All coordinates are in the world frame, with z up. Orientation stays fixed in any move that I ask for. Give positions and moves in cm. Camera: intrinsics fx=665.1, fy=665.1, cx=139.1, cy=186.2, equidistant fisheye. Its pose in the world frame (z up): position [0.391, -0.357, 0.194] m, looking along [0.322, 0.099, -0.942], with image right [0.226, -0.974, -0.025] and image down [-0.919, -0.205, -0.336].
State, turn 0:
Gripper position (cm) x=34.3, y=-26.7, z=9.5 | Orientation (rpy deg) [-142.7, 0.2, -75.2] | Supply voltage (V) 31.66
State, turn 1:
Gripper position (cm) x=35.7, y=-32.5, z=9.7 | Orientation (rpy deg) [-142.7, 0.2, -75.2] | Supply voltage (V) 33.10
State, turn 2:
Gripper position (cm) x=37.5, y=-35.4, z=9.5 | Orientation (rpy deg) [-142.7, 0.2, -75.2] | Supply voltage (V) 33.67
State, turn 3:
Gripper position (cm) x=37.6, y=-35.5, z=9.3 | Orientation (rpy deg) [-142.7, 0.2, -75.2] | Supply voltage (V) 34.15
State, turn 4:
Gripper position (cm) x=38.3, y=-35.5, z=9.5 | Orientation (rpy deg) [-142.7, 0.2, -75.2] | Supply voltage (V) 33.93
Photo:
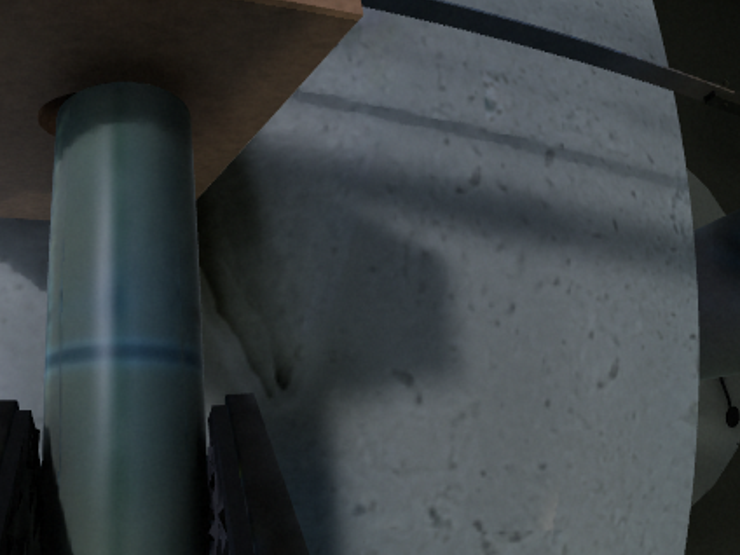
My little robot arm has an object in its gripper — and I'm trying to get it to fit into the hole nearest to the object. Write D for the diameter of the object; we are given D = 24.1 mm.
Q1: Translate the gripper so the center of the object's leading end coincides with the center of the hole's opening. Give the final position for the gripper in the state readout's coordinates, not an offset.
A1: x=38.6, y=-34.9, z=8.6

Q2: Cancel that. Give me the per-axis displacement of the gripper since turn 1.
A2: x=2.6, y=-3.0, z=-0.2
